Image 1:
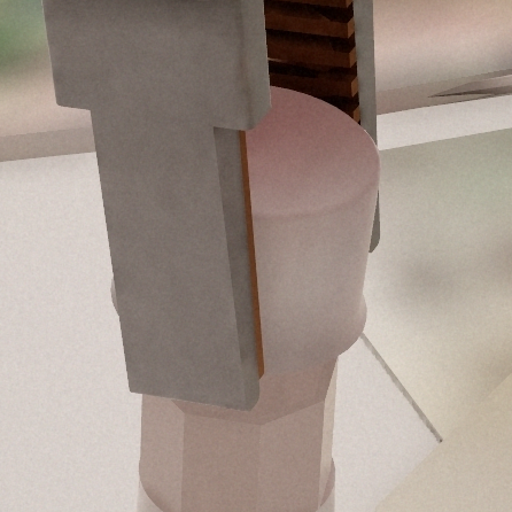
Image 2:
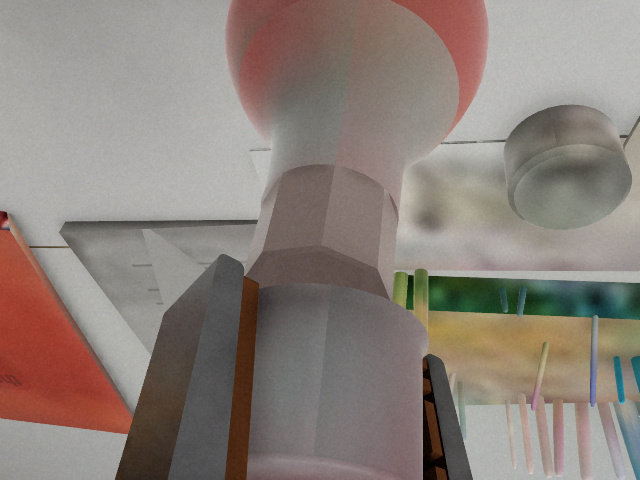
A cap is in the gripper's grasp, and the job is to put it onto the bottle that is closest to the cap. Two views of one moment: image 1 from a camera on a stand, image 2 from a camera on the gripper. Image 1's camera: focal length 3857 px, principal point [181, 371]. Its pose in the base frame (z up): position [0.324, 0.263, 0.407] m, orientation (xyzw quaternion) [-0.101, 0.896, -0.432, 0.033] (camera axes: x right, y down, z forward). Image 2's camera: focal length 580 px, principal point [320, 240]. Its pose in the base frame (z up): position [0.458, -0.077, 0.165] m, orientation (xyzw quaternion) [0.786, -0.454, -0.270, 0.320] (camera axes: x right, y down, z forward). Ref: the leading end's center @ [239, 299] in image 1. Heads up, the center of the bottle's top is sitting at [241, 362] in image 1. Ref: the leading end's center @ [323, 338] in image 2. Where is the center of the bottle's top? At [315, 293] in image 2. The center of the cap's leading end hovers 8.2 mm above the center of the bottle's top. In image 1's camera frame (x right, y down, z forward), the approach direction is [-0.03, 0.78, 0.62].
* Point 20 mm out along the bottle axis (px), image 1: [248, 232]
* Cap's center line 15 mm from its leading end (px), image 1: [252, 196]
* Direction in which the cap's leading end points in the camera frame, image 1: [-0.10, 0.81, 0.58]
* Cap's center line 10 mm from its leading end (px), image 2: [316, 402]
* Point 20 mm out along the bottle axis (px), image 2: [295, 410]
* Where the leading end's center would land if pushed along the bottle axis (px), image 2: [329, 295]
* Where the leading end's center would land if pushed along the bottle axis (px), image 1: [236, 351]
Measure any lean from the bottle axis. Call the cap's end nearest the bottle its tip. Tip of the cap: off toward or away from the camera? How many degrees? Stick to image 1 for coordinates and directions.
Toward, 3°
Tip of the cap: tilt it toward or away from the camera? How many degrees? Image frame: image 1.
Away, 3°
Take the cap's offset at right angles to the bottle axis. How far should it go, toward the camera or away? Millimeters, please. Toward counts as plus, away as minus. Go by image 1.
+2.2 mm
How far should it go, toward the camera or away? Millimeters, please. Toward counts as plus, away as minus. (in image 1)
+2.2 mm
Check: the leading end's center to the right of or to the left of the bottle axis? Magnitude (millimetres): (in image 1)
0.7 mm left
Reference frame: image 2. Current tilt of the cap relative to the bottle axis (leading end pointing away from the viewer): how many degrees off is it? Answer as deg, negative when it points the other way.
-5
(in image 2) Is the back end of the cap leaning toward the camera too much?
No
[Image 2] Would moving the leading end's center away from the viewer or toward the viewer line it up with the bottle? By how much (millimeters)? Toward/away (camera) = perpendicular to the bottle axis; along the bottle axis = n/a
0.3 mm away
